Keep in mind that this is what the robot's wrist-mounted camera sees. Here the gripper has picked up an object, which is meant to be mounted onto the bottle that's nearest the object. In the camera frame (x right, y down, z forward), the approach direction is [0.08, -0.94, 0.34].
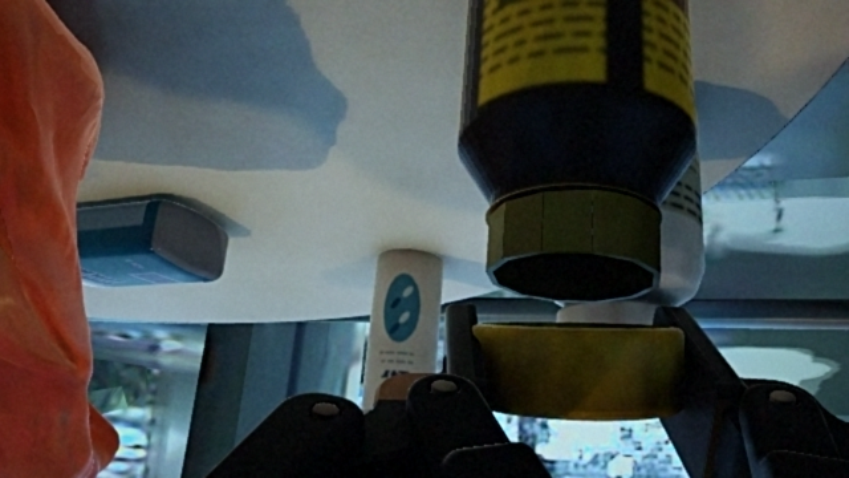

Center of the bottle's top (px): (572, 280)
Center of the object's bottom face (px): (574, 323)
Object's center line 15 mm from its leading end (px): (573, 399)
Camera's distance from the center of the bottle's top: 16.4 cm
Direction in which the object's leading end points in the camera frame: [0.02, -1.00, 0.08]
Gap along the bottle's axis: 10.3 mm
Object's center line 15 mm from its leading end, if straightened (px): (573, 399)
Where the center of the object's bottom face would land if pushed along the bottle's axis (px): (574, 274)
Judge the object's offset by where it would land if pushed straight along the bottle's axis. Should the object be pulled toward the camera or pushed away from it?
pushed
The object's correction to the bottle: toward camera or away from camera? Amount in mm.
Away from camera, 3.5 mm.
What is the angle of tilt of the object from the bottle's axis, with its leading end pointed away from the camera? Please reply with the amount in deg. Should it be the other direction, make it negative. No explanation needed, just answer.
-16
